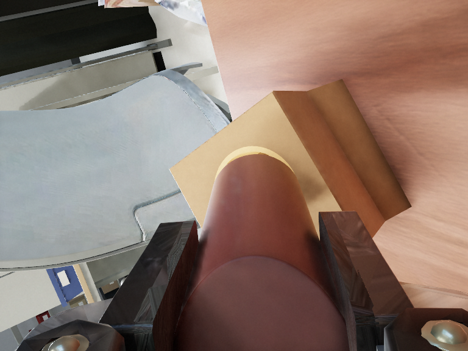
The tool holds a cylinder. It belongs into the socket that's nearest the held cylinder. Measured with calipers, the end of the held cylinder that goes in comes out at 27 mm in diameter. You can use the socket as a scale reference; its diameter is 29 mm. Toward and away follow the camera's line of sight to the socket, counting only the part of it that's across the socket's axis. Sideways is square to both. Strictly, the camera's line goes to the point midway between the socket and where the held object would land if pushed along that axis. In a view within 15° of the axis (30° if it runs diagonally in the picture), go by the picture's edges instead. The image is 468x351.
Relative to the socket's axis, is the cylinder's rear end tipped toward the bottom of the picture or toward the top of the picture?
Down

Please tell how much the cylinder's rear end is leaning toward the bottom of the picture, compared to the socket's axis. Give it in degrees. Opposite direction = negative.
18

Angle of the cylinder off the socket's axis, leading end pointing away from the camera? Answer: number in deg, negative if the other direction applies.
22

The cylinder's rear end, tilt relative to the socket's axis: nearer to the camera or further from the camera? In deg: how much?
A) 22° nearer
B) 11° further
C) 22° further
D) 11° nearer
A

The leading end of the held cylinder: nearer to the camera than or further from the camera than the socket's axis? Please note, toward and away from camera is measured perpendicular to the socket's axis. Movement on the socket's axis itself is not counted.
Nearer

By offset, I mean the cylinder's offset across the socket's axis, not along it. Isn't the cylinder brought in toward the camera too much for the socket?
Yes
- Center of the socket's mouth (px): (254, 194)
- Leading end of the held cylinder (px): (256, 197)
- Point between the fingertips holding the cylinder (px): (260, 259)
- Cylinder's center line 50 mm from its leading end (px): (260, 285)
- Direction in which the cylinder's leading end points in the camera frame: [0.03, -0.29, 0.96]
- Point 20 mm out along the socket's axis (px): (224, 208)

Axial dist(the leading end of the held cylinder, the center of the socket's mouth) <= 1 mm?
No
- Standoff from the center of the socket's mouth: 12.3 mm
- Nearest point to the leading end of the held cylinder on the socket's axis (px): (237, 202)
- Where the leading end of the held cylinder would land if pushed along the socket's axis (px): (273, 189)
